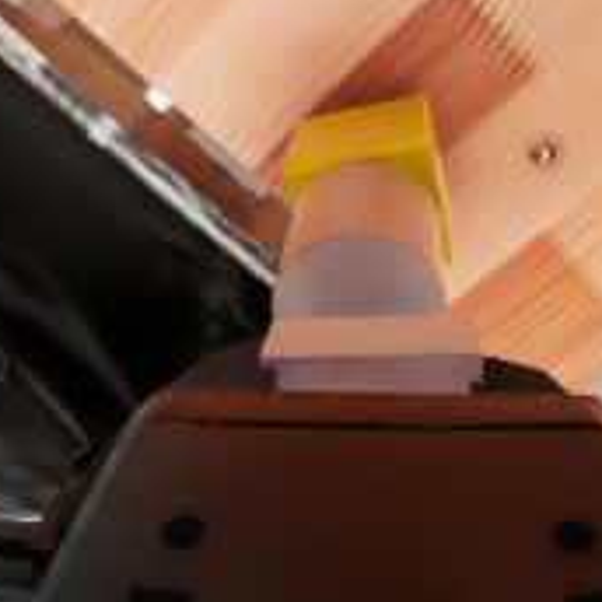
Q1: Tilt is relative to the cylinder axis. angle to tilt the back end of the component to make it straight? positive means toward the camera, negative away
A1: -13°
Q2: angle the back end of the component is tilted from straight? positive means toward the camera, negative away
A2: +13°
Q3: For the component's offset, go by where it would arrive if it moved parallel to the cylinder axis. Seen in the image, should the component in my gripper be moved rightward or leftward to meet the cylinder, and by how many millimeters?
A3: Leftward, 4 mm
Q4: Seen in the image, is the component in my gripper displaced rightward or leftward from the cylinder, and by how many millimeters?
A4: Rightward, 4 mm
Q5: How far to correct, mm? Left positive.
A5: 4 mm
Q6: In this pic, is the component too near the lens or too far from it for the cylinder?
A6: Too far
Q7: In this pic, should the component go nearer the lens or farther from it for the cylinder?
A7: Nearer
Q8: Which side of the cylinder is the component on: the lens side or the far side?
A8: the far side
